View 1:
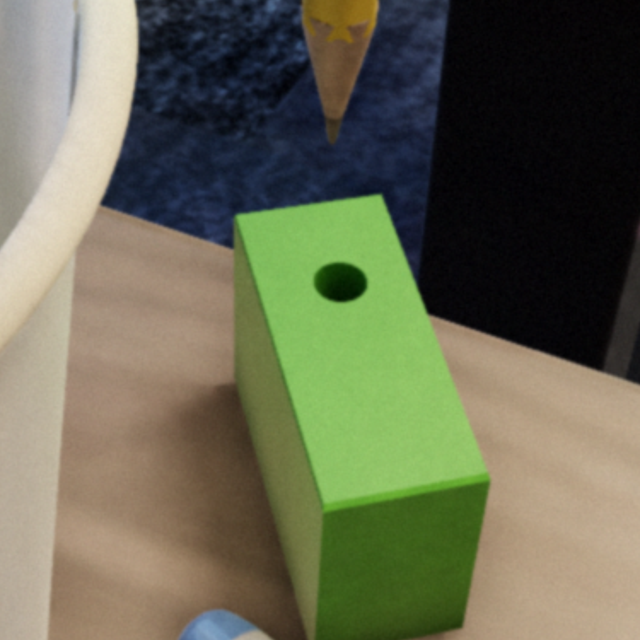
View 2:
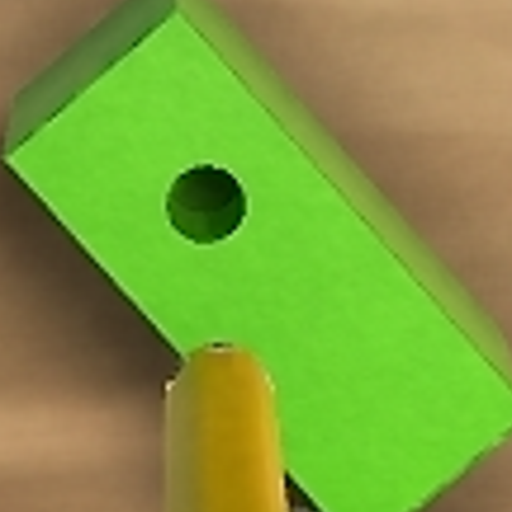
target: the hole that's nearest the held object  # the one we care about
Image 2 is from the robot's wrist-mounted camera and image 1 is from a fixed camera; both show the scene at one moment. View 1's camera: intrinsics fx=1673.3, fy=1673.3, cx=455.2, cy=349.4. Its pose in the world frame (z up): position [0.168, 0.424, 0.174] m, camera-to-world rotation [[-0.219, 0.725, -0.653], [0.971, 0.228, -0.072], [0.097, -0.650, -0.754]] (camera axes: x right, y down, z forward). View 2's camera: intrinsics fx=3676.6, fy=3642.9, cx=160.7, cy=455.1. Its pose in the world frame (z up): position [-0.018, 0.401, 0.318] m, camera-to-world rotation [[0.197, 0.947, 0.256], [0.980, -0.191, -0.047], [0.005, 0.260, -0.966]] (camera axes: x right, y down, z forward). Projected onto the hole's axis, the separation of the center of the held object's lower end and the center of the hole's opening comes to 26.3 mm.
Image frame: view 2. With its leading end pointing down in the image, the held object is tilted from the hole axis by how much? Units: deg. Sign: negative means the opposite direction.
1
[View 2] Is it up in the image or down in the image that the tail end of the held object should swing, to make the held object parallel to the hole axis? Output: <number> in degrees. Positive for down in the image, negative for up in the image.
1
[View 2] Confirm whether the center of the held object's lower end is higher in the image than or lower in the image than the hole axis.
Lower
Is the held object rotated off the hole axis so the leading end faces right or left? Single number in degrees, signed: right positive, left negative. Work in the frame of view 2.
0
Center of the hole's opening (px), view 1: (340, 282)
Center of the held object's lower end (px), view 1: (332, 142)
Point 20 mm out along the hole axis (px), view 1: (348, 155)
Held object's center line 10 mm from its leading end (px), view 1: (336, 65)
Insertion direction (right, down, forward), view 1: [-0.10, 0.65, 0.75]
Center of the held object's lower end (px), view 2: (217, 345)
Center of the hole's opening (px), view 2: (205, 204)
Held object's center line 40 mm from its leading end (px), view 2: (224, 482)
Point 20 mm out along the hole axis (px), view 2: (210, 256)
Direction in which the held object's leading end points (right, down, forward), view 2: [0.00, -0.24, 0.97]
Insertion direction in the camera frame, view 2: [0.00, -0.26, 0.97]
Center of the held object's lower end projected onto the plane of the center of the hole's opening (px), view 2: (210, 270)
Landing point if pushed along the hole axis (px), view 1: (322, 313)
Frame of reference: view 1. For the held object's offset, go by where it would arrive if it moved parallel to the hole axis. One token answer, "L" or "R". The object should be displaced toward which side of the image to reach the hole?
R
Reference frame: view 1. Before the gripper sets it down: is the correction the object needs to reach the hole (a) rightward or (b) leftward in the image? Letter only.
a
